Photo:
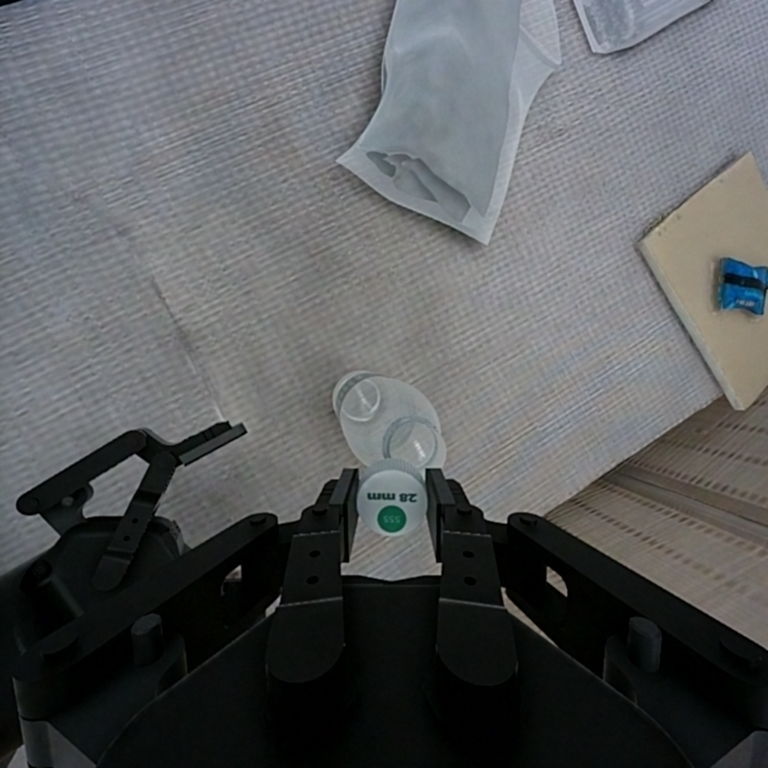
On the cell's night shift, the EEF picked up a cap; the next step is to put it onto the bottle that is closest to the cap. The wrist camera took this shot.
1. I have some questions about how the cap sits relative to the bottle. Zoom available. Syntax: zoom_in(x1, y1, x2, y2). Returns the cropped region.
zoom_in(310, 380, 500, 570)
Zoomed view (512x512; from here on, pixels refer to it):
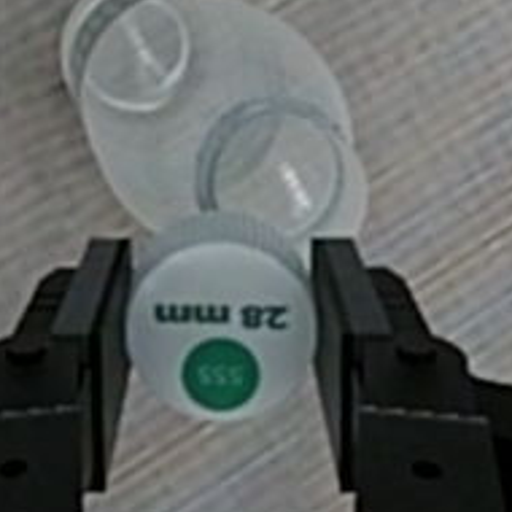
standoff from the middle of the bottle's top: 5.7 mm
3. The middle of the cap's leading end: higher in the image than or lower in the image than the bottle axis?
lower
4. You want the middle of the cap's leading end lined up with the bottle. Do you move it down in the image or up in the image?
up
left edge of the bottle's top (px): (228, 202)
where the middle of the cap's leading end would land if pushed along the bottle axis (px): (213, 285)
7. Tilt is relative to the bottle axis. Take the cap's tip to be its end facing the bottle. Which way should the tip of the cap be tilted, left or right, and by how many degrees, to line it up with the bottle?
Left, 13 degrees
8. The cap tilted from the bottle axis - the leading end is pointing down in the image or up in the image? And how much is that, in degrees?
3 deg up
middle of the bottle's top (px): (299, 198)
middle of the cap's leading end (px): (220, 296)
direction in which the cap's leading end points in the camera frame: [0.02, -0.11, 0.99]
